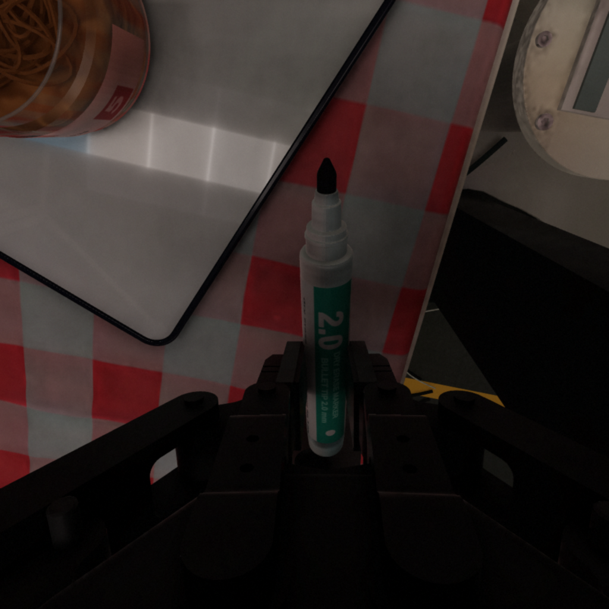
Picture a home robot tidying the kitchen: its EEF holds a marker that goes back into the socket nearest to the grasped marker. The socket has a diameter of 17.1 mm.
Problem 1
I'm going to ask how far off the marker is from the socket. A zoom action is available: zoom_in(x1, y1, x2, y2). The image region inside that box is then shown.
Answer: zoom_in(220, 310, 420, 510)
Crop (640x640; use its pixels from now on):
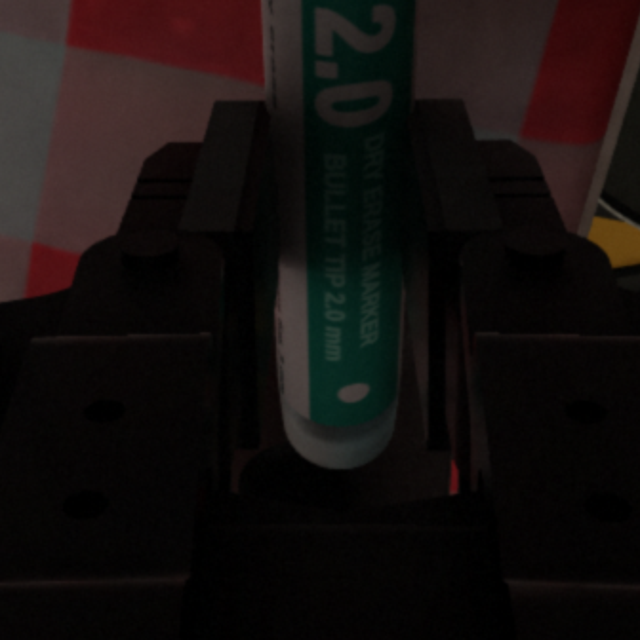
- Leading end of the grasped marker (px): (338, 424)
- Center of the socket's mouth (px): (299, 484)
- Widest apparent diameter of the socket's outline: 124 px
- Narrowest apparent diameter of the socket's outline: 89 px
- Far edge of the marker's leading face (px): (338, 377)
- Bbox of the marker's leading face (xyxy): [283, 377, 393, 474]
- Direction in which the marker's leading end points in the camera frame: [0.03, 0.78, 0.63]
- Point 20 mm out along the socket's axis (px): (299, 365)
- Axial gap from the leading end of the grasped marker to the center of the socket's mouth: 6.9 mm
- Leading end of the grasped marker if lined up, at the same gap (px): (299, 444)
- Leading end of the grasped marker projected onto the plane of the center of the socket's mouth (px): (338, 463)
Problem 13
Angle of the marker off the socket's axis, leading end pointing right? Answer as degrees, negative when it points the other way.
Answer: 1
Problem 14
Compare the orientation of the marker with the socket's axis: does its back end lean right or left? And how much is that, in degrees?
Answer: 1 deg left
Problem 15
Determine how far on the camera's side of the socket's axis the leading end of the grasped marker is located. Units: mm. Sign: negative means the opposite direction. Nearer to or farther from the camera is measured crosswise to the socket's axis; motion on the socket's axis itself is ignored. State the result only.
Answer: -4.2
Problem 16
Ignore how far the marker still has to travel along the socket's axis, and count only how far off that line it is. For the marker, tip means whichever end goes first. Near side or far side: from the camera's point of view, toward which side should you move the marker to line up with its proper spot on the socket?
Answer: Near side
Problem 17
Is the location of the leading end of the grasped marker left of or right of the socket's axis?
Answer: Right
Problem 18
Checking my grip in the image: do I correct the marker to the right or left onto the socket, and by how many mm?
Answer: Left, 5.3 mm
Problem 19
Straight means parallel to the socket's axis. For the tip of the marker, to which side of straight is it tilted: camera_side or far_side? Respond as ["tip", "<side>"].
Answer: ["tip", "far_side"]
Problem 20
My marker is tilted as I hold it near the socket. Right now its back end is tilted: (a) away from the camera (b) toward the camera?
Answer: b
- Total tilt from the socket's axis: 17 deg
